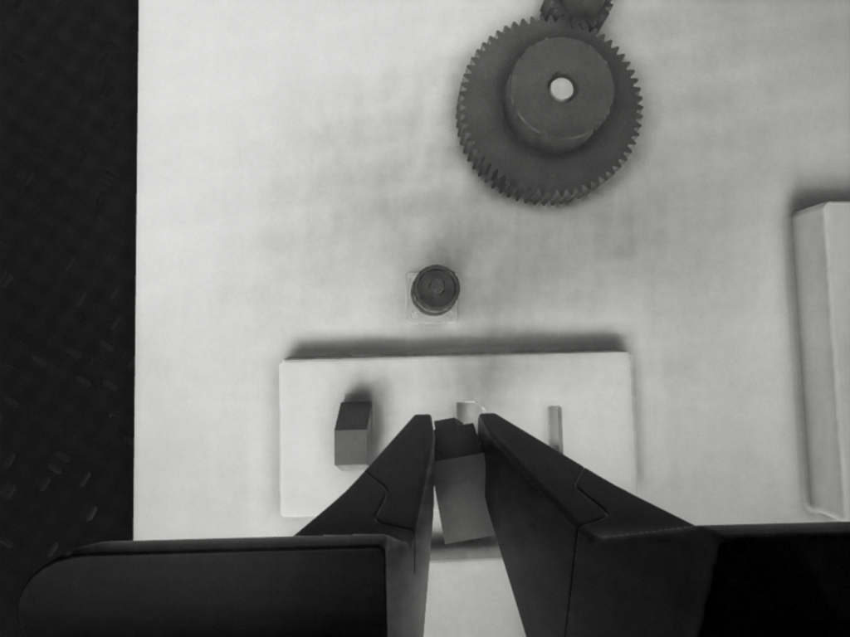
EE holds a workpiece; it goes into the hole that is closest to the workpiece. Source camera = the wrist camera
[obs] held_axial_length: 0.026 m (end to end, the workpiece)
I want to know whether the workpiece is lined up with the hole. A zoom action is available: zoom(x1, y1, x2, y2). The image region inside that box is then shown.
zoom(360, 390, 500, 530)
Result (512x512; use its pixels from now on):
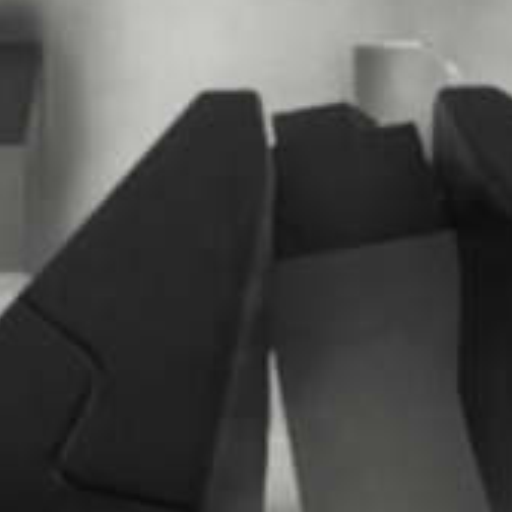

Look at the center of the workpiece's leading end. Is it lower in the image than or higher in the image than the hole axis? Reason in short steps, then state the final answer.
Leading end at [338, 203], hole at [409, 147]
Gap along the axis ≈ 16.9 mm
Pushed straight in, it lands at [319, 157]
Its miss has a component of 9.0 px down in the image
Scale that way ≈ 11.36 px/mm
Offset = 9.0 / 11.36 = 0.8 mm
Answer: lower

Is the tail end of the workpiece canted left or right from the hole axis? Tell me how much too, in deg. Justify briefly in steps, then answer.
Leading end at [338, 203]
20 mm back along its center line: [369, 346]
If it were straight, that would be at [368, 275]
The difference has a component of 1.1 px right
At about 15.21 px/mm, that's 1.1 / 15.21 = 0.1 mm
Its tail end leans asin(0.1 / 20) = 0° that way
Answer: 0 degrees

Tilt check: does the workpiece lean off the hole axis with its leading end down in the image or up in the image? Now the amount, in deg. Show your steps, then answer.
Leading end at [338, 203]
20 mm back along its center line: [369, 346]
If it were straight, that would be at [368, 275]
The difference has a component of 73.0 px down in the image
At about 15.43 px/mm, that's 73.0 / 15.43 = 4.7 mm
Its tail end leans asin(4.7 / 20) = 14° that way, so its leading end points up in the image
Answer: up, 14 degrees
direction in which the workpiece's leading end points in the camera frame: [-0.04, -0.19, 0.98]
